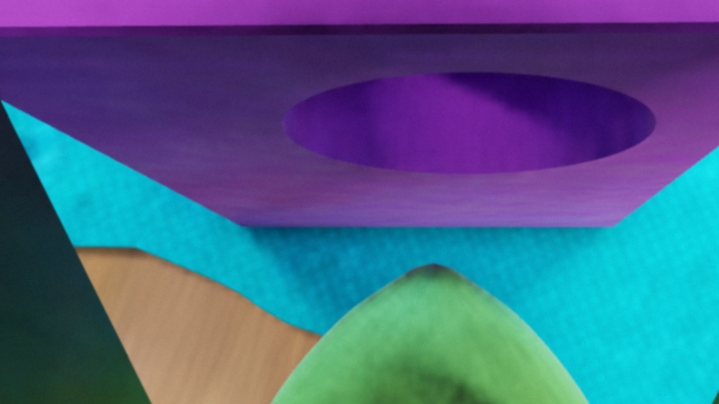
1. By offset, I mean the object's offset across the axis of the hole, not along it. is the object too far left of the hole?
yes
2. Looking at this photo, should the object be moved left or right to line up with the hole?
It should be moved right.
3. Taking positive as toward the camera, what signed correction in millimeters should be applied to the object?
-4 mm
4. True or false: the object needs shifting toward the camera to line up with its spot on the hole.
False
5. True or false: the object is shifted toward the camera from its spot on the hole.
True
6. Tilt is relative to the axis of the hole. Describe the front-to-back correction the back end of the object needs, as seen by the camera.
Leaning toward the camera
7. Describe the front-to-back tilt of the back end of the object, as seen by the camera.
Leaning away from the camera
